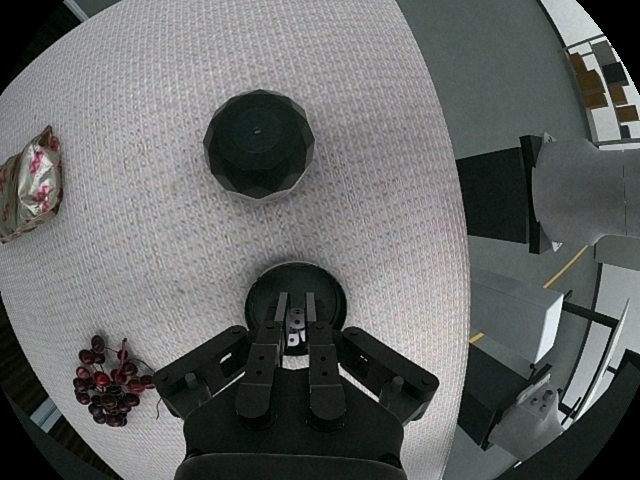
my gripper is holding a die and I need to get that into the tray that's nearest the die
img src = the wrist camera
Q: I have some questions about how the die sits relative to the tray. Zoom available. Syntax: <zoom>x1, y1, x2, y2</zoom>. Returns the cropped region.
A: <zoom>220, 210, 380, 370</zoom>
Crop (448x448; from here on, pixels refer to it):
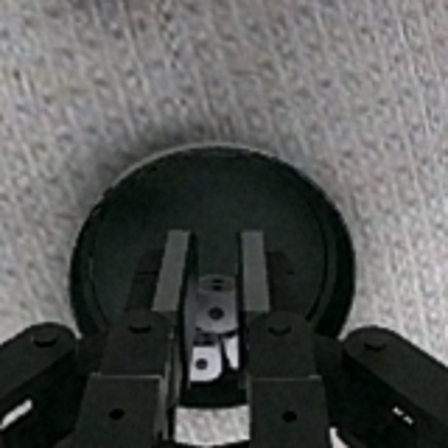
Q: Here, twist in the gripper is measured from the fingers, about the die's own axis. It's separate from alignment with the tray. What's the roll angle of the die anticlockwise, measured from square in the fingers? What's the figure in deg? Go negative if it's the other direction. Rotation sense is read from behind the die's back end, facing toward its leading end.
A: -2.2
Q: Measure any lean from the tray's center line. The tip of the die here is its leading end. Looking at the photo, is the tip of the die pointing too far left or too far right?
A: It's pointing too far right.
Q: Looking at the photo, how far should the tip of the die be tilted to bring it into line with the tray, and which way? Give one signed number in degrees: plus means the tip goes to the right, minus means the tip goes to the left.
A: -9.1°
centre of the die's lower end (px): [217, 293]
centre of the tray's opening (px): [215, 290]
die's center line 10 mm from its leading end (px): [216, 311]
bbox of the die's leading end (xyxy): [196, 274, 239, 312]
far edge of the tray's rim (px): [249, 402]
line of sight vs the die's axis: 27.4 deg
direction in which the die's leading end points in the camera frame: [-0.05, -0.17, 0.98]
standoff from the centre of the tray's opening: 1.4 mm
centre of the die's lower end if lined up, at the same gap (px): [216, 292]
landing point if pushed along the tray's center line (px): [217, 291]
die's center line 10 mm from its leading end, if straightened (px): [222, 309]
